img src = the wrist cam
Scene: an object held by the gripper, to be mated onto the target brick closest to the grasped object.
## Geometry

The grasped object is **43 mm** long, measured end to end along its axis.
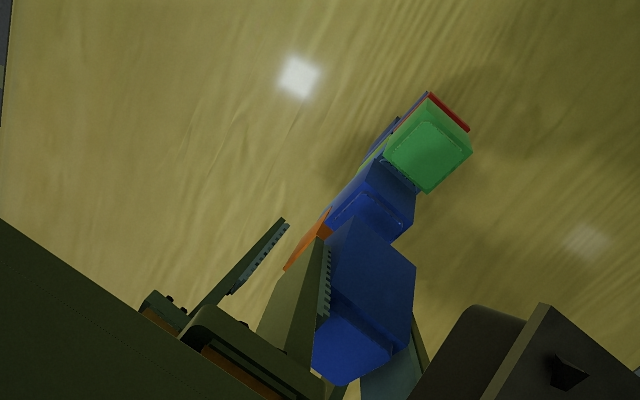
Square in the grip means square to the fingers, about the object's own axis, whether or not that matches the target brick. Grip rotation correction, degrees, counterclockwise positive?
+2°

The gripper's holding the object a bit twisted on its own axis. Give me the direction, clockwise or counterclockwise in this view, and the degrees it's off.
Clockwise, 2°

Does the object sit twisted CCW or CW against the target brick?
It sits twisted 2° CW.

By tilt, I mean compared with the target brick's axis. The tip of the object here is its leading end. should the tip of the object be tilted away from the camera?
yes

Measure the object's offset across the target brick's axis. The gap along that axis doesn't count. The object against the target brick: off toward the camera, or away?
toward the camera

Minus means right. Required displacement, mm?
2 mm
